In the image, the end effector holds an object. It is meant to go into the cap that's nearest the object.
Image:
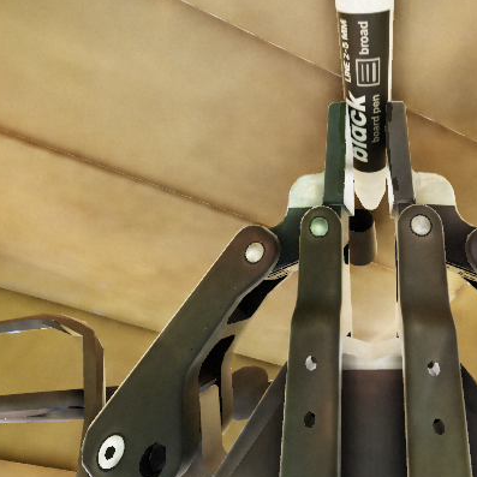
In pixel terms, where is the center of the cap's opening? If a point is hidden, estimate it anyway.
(358, 220)
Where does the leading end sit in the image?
(370, 203)
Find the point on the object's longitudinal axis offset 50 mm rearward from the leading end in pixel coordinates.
(368, 118)
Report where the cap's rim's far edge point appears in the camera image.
(358, 209)
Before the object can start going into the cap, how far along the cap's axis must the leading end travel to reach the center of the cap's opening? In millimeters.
8.2 mm
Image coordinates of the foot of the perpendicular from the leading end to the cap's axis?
(358, 208)
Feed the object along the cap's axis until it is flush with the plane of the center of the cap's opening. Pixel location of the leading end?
(370, 214)
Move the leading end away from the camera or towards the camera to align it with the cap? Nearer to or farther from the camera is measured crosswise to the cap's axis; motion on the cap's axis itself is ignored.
towards
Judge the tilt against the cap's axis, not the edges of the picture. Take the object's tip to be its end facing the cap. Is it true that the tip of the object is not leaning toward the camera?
Yes
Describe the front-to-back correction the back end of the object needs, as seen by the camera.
Leaning away from the camera
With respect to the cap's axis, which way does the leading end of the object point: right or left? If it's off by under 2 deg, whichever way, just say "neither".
neither
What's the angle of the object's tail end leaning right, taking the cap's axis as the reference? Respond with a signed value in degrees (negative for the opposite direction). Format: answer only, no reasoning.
-1
